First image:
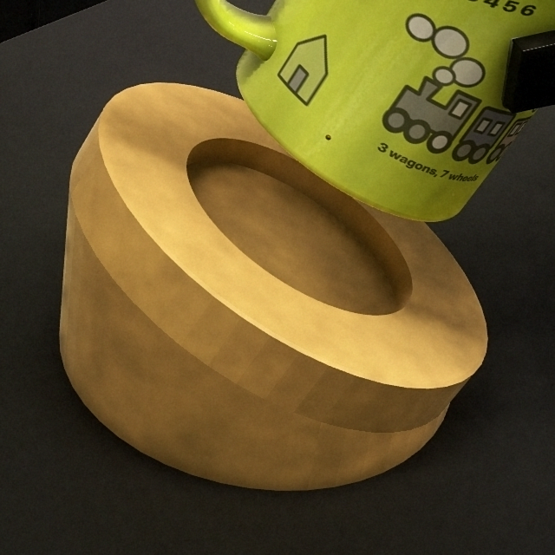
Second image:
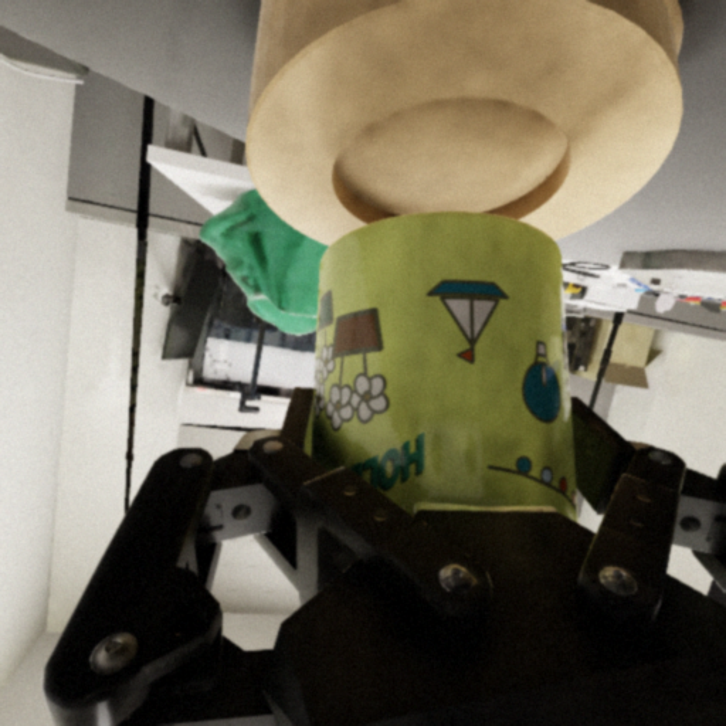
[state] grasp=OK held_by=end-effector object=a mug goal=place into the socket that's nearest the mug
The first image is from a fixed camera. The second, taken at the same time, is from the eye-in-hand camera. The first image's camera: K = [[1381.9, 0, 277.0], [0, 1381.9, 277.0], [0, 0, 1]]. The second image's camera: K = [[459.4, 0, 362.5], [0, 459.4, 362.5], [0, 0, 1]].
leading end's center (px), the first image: (349, 136)
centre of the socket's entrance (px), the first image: (302, 222)
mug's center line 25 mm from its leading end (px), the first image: (392, 73)
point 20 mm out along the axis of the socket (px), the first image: (335, 176)
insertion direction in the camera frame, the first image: [-0.52, 0.73, 0.45]
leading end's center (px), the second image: (435, 267)
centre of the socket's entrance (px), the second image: (446, 184)
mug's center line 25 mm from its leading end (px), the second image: (436, 333)
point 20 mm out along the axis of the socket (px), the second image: (446, 233)
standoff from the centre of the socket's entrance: 32.9 mm
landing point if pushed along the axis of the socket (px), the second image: (435, 185)
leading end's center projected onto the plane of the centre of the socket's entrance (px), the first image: (294, 214)
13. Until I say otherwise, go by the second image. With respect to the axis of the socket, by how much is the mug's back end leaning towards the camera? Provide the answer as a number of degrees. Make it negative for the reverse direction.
-1
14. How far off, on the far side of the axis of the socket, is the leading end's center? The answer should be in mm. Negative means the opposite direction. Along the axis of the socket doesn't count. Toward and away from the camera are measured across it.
0.4
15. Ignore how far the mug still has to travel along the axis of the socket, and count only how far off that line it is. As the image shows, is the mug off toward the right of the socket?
No
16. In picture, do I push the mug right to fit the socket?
Yes
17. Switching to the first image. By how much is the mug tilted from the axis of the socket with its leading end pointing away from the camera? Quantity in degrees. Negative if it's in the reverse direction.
1
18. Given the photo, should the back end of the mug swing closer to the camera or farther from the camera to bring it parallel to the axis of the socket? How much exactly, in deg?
1° farther
